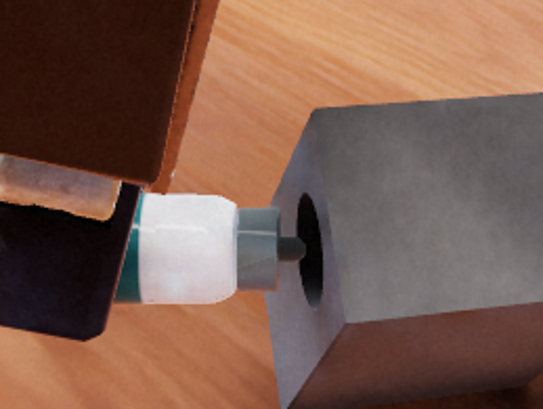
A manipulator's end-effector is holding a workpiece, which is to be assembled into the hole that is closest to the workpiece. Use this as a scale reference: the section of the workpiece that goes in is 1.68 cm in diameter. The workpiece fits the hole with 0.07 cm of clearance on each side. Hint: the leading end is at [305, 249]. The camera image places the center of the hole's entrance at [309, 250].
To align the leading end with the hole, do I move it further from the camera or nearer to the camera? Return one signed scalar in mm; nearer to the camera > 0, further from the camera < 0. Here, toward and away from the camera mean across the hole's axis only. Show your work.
Leading end at [305, 249], hole at [309, 250]
Gap along the axis ≈ 1.4 mm
Pushed straight in, it lands at [314, 248]
Its miss has a component of 5.3 px nearer to the camera
Scale that way ≈ 1.4 px/mm
Offset = 5.3 / 1.4 = 3.8 mm
Answer: -3.8
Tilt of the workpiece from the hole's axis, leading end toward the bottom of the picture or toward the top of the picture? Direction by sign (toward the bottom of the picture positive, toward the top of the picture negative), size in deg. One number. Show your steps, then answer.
Leading end at [305, 249]
20 mm back along its center line: [174, 248]
If it were straight, that would be at [175, 262]
The difference has a component of 13.6 px toward the top of the picture
At about 6.63 px/mm, that's 13.6 / 6.63 = 2.1 mm
Its back end leans asin(2.1 / 20) = 6° that way, so its leading end points toward the bottom of the picture
Answer: +6
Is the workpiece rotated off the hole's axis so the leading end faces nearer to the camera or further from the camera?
nearer
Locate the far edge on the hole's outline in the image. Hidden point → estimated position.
[297, 252]
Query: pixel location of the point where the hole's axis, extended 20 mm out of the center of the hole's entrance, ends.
[180, 263]
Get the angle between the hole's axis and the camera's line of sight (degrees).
78 degrees
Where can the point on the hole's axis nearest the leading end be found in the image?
[300, 251]
